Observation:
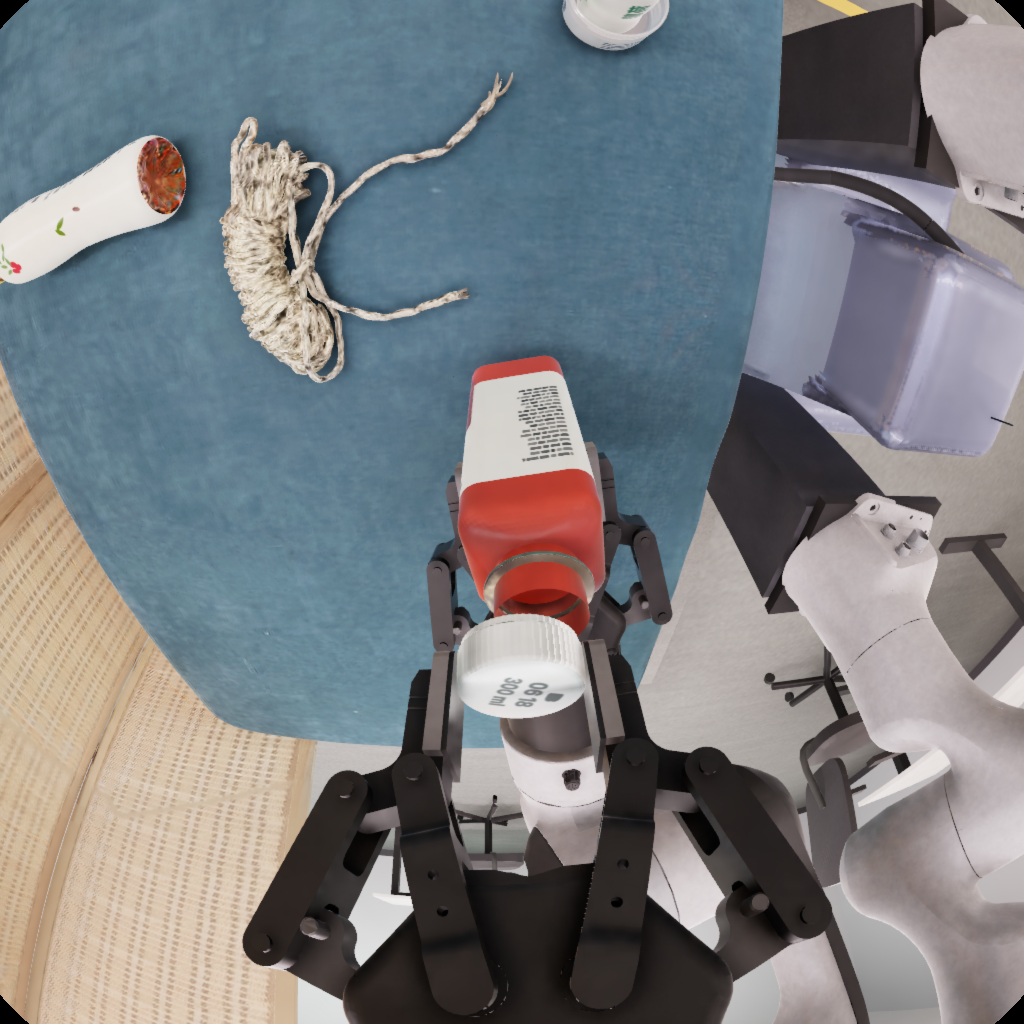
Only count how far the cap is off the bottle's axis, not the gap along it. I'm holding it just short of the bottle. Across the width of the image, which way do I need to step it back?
To the right.
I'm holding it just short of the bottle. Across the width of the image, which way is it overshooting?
To the left.
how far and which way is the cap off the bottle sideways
8.4 mm left
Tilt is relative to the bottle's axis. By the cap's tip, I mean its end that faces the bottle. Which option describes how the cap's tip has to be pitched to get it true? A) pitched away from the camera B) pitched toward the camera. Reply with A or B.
A
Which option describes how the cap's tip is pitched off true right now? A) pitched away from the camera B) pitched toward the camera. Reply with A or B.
B
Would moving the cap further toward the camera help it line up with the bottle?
No
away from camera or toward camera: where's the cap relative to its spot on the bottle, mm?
toward camera, 7.5 mm
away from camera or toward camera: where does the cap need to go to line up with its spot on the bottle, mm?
away from camera, 7.5 mm
